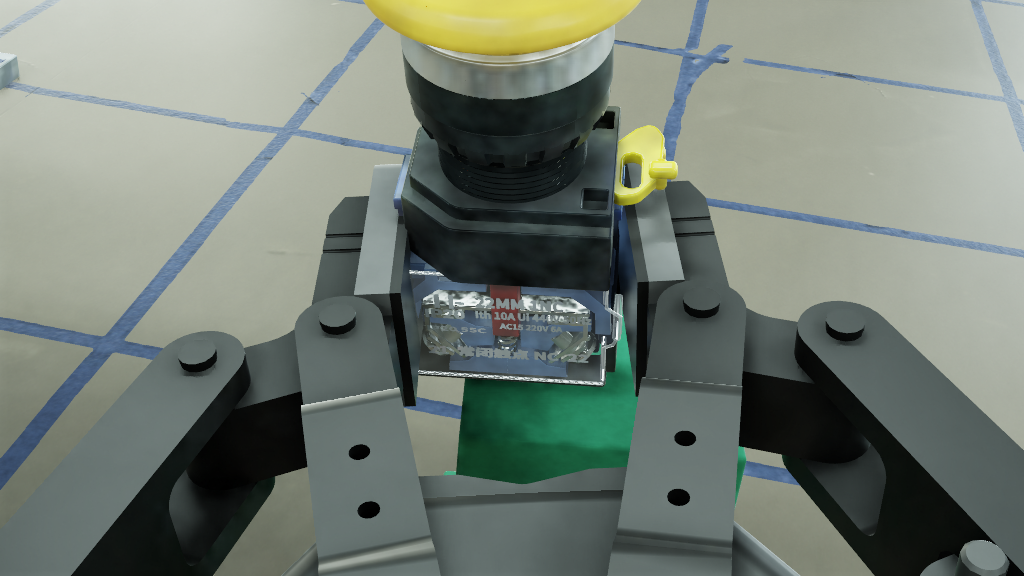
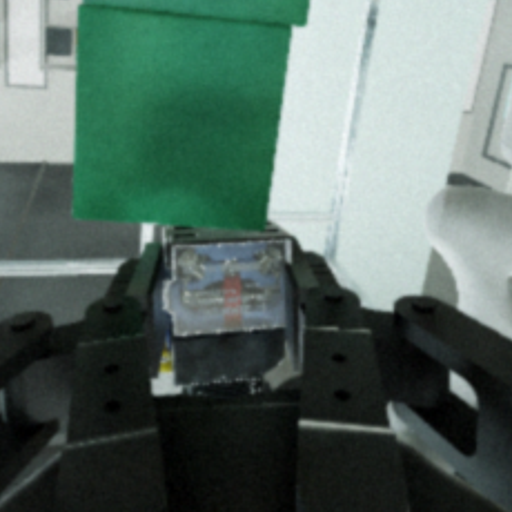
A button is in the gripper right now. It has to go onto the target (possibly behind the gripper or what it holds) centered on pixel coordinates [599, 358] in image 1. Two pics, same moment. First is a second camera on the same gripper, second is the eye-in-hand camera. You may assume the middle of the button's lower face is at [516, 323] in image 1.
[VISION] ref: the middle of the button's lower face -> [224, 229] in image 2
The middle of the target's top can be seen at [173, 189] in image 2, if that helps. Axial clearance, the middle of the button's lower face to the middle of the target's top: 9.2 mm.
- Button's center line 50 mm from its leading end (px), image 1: [505, 88]
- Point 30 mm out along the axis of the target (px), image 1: [621, 212]
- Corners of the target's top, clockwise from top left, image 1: [474, 274], [716, 295], [749, 460], [457, 436]
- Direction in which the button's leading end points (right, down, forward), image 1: [0.03, 0.69, 0.73]
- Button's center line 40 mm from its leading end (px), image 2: [228, 367]
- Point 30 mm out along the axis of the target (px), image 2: [166, 281]
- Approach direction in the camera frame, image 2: [0.10, -0.96, -0.25]
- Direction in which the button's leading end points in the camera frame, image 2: [-0.02, -1.00, -0.01]
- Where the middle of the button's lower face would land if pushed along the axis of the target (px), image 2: [228, 199]
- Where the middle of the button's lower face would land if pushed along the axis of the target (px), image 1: [511, 366]

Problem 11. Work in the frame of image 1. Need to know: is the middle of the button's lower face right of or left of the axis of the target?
Left

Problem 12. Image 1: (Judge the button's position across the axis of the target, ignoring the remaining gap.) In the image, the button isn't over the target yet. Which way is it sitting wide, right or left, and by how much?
Left, 15 mm

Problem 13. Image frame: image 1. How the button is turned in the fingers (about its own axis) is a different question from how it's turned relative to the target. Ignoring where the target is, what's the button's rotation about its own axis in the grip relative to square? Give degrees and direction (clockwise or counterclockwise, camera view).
7° clockwise

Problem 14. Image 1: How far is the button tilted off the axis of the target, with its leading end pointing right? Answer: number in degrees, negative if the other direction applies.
5

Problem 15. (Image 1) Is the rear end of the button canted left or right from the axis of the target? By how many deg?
Left, 5 deg

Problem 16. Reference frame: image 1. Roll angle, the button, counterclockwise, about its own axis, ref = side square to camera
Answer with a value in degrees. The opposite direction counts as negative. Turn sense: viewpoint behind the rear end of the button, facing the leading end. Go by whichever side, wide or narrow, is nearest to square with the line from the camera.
-8

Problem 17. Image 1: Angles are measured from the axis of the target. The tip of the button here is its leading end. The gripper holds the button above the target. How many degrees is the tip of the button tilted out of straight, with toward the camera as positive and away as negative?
-15°

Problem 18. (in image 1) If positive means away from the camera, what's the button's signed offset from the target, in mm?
-6 mm

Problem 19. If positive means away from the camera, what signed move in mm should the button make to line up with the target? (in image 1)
+6 mm

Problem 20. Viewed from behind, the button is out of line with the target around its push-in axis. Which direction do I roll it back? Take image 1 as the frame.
Counterclockwise
